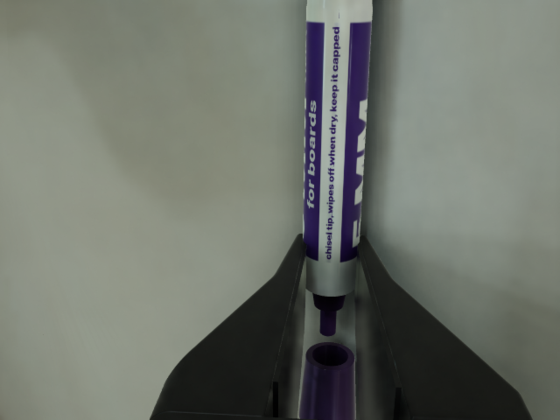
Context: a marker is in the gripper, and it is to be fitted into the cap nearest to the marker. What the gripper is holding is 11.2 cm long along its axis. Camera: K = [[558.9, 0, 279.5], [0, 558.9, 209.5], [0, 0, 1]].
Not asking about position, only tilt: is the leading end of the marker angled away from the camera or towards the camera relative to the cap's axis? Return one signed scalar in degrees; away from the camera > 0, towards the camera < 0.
2

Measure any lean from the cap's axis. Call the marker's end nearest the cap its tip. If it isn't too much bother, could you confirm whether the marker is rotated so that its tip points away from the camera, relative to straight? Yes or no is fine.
Yes

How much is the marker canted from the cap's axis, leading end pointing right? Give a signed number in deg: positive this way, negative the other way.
1

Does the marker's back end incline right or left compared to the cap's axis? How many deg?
left, 1°

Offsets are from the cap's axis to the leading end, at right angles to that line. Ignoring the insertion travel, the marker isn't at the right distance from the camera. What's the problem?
It's too far from the camera.

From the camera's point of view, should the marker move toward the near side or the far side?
Toward the near side.

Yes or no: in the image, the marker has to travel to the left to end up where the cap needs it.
No

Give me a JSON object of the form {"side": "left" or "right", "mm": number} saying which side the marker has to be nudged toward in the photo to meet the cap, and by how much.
{"side": "right", "mm": 1.1}
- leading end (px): (327, 336)
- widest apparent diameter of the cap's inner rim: 36 px
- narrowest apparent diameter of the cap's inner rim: 21 px
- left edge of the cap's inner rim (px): (312, 353)
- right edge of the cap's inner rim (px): (348, 356)
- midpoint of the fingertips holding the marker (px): (333, 253)
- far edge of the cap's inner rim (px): (330, 345)
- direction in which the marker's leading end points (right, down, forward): [0.00, 0.93, 0.37]
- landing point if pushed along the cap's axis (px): (326, 349)
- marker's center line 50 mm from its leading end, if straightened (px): (334, 185)
